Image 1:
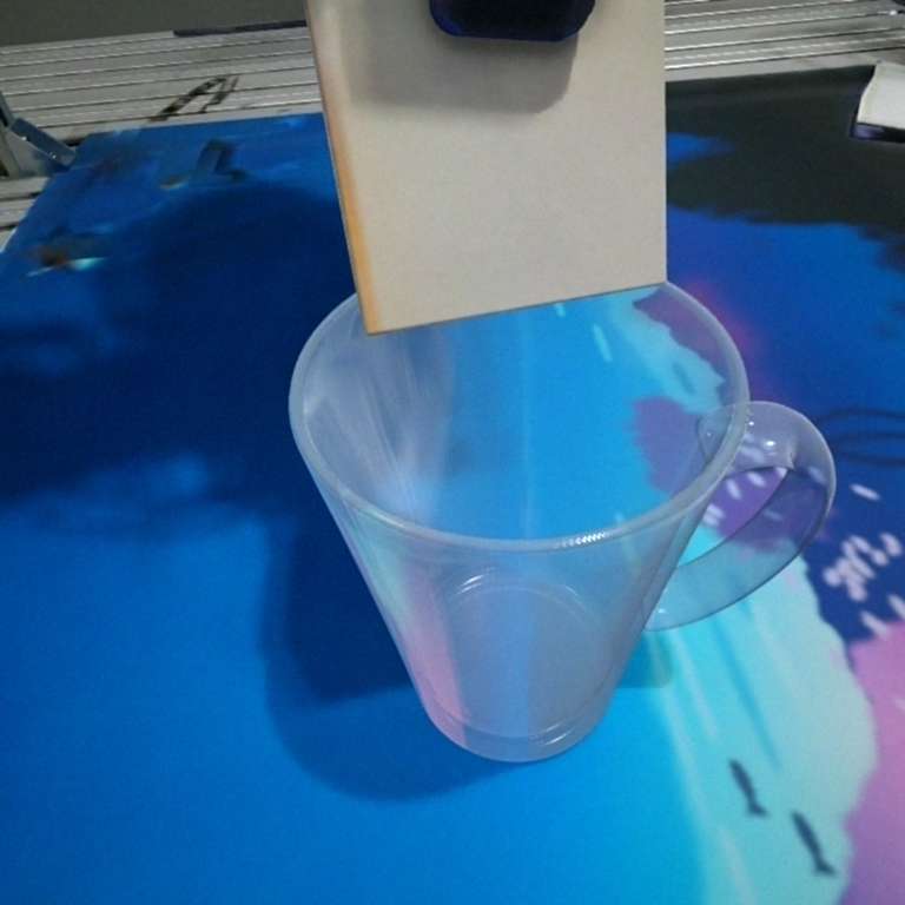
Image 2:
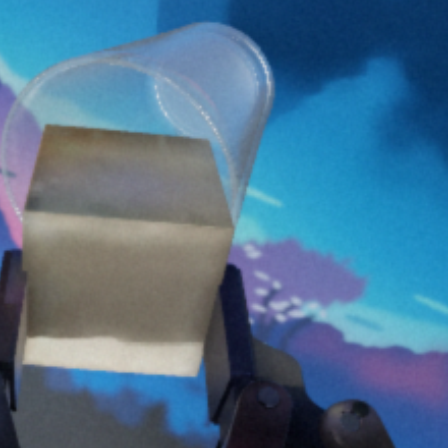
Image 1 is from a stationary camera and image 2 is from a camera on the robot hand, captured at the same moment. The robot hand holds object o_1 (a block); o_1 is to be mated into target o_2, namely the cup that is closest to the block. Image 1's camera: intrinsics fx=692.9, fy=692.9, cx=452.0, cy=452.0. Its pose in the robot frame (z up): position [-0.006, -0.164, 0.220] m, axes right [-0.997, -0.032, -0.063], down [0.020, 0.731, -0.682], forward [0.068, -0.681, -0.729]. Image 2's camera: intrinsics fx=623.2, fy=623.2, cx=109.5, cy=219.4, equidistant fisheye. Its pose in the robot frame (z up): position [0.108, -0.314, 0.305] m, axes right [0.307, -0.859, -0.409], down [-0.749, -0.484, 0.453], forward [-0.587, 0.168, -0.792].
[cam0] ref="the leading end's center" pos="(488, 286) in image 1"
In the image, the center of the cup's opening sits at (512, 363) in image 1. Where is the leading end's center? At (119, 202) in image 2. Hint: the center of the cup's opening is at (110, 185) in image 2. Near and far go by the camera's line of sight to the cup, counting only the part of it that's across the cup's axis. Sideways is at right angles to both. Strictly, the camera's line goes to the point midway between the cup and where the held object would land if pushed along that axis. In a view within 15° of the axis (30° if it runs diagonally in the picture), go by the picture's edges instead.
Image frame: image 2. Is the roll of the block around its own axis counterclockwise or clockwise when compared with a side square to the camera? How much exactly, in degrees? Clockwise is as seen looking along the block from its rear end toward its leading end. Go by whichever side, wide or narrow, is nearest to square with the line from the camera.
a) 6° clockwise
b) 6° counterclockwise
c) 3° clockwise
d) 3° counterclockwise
a

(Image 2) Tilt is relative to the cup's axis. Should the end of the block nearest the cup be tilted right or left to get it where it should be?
right

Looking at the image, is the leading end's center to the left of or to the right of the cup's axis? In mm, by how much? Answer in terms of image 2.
Right, 6 mm

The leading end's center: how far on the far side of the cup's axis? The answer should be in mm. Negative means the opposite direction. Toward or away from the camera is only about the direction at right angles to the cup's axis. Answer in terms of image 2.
-7

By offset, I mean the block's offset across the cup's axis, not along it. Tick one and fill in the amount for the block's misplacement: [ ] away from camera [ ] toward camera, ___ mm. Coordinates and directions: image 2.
Toward camera, 7 mm
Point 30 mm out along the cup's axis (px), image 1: (512, 226)
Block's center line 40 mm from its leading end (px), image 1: (461, 54)
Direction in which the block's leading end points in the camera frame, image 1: [0.14, 0.91, 0.40]
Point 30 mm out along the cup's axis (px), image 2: (69, 225)
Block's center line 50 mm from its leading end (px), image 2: (119, 302)
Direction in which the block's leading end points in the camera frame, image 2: [0.01, -0.53, 0.85]
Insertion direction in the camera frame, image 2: [0.41, -0.45, 0.79]
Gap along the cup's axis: 13 mm
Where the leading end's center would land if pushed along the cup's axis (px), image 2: (134, 185)
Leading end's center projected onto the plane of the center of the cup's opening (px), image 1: (489, 339)

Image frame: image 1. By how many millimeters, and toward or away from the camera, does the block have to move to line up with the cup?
8 mm toward the camera.
